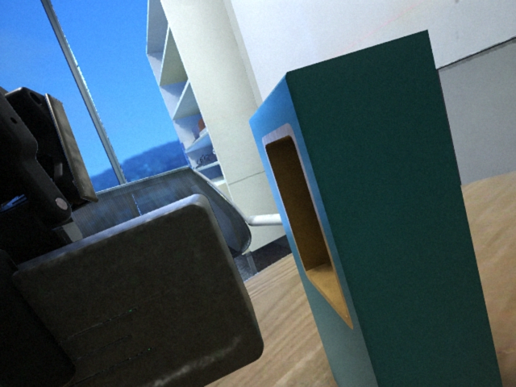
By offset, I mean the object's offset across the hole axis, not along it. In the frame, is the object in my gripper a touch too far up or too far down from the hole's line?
down
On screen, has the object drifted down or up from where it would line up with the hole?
Down
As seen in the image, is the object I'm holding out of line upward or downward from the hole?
downward
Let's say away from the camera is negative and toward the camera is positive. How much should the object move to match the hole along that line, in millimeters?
+4 mm
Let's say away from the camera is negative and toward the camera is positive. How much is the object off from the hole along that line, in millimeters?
-4 mm
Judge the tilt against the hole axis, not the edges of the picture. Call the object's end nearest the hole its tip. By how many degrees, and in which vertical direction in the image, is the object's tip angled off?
2° up
